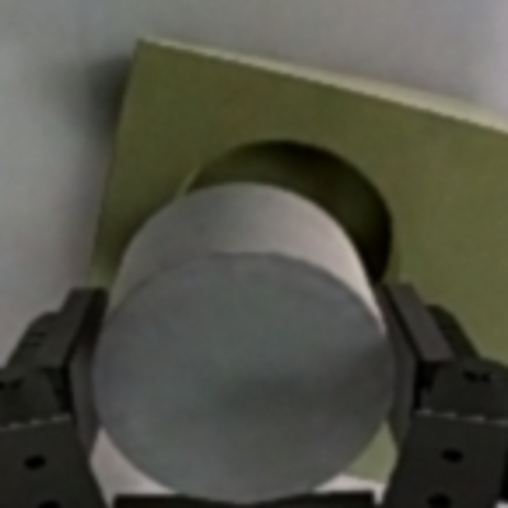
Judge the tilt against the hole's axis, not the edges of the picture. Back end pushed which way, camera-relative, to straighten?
Toward the camera.
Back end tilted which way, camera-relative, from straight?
Away from the camera.
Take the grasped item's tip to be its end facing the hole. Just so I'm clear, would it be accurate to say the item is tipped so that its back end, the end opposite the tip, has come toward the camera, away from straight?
No
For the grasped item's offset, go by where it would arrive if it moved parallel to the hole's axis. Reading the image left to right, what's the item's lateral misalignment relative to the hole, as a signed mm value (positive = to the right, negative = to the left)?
-6 mm
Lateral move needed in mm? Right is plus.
6 mm
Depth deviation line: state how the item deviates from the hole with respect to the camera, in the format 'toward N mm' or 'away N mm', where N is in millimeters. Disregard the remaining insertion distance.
away 9 mm
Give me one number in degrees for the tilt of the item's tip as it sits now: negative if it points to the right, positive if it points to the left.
+8°
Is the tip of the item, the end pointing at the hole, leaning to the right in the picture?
No
